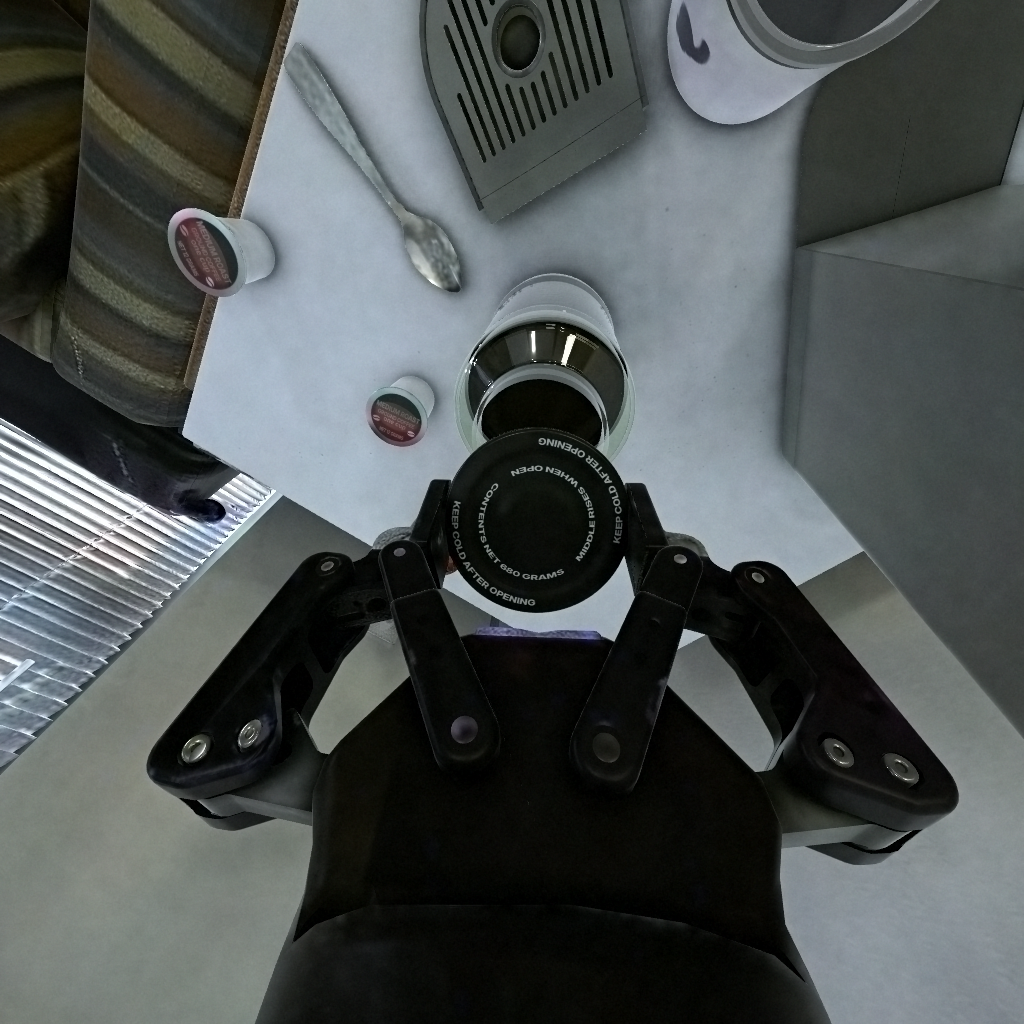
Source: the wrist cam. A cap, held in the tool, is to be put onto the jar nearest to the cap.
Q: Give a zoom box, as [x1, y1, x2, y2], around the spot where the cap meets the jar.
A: [350, 310, 740, 700]
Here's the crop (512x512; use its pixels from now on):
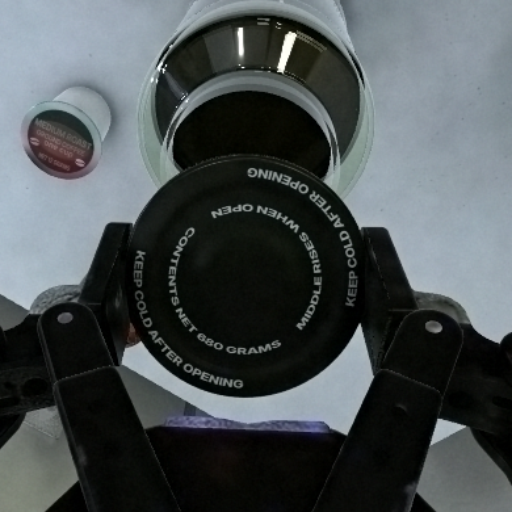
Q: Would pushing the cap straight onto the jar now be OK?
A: Not yet. Tilt the cap's rear end 27° away from the viewer, pivoting on its leading end. Move the cap 1.9 mm to the left and 10.4 mm toward the viewer. Then guide it straight on.
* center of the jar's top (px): x=248, y=173
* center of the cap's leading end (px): x=244, y=275
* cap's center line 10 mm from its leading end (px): x=244, y=281
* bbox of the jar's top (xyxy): [158, 82, 340, 248]
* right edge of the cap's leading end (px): x=363, y=286
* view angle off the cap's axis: 10°
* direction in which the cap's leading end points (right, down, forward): [0.04, -0.15, 0.99]
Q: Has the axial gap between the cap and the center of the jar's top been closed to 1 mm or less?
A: no
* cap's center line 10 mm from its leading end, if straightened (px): x=241, y=297
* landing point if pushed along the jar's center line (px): x=251, y=201
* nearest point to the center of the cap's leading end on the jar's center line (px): x=240, y=243
